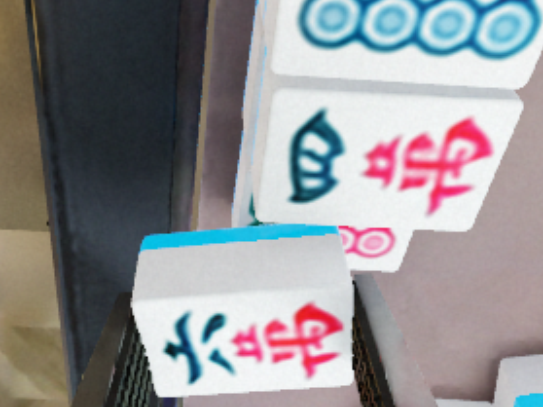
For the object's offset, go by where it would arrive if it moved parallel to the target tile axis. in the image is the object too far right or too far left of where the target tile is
too far left
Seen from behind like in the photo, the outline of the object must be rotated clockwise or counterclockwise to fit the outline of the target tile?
clockwise
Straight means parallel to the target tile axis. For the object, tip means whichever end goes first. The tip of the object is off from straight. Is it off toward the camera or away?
away
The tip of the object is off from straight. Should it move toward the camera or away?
toward
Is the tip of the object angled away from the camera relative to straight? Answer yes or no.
yes
